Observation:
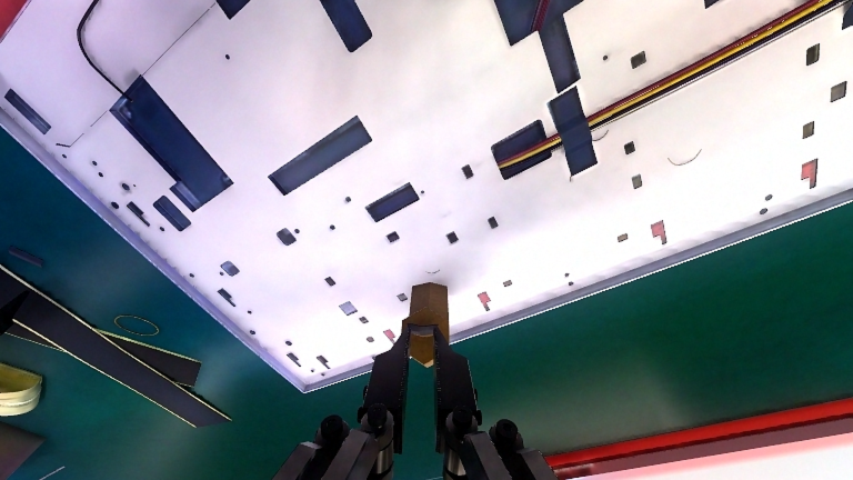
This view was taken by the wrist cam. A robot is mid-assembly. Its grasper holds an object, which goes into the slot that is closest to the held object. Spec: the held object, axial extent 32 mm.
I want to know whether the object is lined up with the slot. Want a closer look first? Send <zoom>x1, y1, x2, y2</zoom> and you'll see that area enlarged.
<zoom>350, 270, 470, 390</zoom>
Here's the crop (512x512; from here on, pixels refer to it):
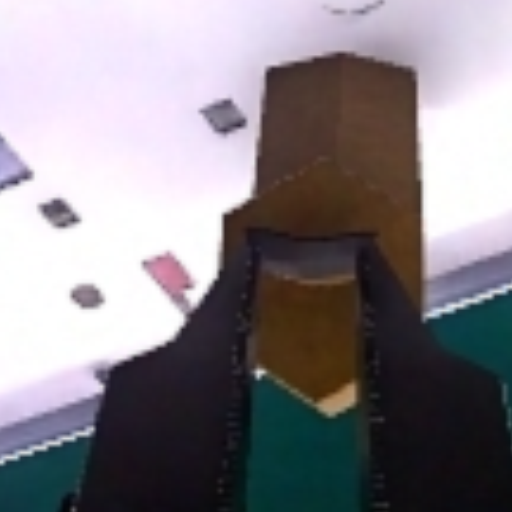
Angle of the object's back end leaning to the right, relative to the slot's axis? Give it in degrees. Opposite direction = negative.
6
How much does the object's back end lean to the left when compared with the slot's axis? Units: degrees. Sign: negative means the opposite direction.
-6
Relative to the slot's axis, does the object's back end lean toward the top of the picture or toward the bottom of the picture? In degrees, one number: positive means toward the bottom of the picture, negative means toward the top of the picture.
1
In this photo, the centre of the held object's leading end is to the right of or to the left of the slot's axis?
Left
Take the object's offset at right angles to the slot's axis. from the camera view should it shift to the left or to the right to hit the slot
to the right
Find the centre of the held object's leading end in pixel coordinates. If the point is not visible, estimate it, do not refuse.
(307, 274)
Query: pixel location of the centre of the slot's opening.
(320, 276)
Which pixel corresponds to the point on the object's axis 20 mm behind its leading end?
(310, 251)
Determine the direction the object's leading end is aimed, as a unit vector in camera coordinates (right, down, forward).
[-0.03, 0.43, 0.90]
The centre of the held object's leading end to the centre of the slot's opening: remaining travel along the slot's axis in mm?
Hard to tell when looking along the axis: about 0 to 19 mm. A side view would help.
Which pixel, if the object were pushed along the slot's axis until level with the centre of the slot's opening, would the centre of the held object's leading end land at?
(309, 277)
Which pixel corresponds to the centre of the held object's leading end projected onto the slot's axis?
(318, 272)
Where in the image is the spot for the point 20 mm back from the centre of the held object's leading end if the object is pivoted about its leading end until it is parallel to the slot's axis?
(293, 248)
